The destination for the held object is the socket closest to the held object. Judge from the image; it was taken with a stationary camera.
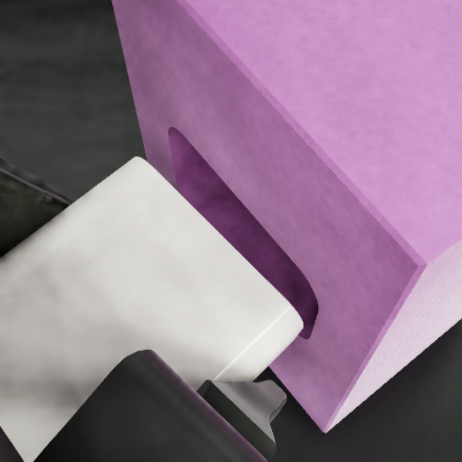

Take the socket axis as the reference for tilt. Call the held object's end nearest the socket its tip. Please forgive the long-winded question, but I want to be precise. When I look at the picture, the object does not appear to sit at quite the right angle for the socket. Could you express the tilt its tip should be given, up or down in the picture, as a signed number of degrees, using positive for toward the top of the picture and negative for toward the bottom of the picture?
-8°
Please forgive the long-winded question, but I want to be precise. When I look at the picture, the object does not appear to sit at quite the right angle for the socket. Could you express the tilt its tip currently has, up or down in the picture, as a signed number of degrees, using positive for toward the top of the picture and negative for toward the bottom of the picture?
+8°
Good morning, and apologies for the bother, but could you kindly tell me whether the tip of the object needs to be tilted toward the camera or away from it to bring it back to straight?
Away
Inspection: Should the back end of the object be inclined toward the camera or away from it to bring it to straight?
The back end should be inclined 2° toward the camera.
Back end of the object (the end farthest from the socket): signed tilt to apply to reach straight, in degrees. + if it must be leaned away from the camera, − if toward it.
-2°
